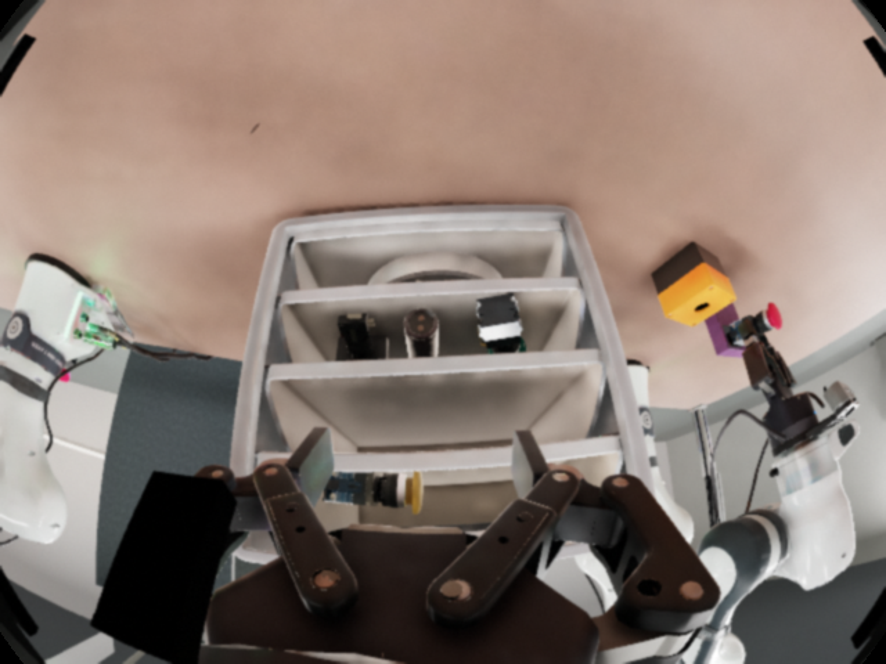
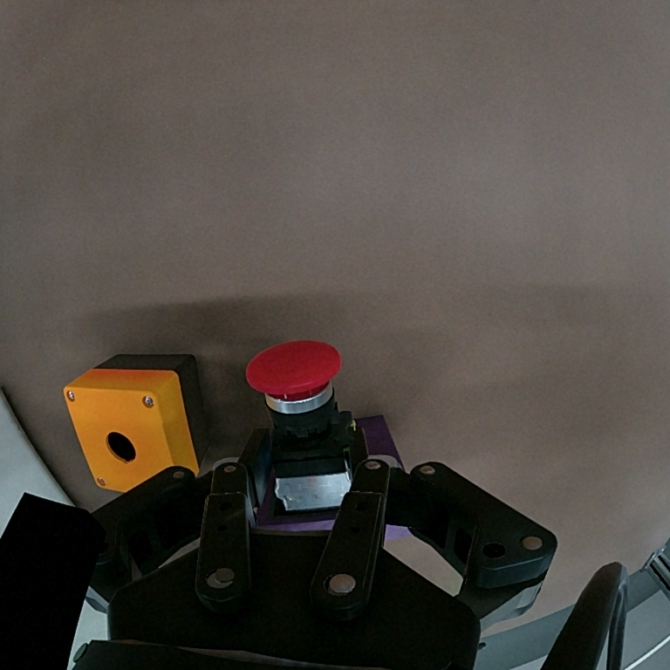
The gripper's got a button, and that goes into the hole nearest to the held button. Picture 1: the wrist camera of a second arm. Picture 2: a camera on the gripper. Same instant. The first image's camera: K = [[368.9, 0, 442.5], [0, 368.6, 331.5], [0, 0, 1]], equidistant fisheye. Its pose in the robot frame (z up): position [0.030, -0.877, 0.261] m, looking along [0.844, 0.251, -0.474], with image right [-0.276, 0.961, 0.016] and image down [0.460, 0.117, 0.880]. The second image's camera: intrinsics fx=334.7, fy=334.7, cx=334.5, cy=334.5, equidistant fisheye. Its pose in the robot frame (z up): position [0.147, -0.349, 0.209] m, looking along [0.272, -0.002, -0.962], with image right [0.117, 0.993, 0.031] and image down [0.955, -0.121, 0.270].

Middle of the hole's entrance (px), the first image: [732, 336]
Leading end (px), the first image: [734, 336]
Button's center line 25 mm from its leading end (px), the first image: [747, 329]
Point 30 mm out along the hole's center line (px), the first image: [747, 326]
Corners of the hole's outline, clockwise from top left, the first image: [723, 326], [734, 328], [741, 346], [729, 344]
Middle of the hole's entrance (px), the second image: [310, 493]
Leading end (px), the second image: [318, 490]
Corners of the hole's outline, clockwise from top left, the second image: [277, 479], [343, 472], [349, 508], [273, 516]
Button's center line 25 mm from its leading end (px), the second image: [311, 456]
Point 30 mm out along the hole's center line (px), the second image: [301, 448]
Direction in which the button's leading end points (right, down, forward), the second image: [0.11, 0.92, 0.37]
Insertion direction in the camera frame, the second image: [0.12, 0.96, 0.27]
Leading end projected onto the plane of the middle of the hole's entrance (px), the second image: [319, 492]
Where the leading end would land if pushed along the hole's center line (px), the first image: [733, 336]

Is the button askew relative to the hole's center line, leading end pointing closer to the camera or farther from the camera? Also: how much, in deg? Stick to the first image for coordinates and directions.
2° farther

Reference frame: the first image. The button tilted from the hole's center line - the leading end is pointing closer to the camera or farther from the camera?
Farther

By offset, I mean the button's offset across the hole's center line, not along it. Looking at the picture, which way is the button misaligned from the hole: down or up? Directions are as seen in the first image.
Down

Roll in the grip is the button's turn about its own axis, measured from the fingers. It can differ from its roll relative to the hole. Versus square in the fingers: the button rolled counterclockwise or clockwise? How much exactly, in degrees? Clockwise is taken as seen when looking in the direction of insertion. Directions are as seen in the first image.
2° counterclockwise

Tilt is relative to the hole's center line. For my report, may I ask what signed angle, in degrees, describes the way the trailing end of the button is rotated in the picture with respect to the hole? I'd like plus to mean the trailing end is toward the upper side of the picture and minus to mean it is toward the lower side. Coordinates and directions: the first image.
-6°

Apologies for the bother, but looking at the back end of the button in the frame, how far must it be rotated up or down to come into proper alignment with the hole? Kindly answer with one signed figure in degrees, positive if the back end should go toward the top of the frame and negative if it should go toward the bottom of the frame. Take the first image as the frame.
+6°

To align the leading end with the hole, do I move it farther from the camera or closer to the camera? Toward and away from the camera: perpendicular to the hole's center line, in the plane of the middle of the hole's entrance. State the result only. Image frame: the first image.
Closer

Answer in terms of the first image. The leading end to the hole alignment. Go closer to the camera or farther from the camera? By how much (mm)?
4.2 mm closer

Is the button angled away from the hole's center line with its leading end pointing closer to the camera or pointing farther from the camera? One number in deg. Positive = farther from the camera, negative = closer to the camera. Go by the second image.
6
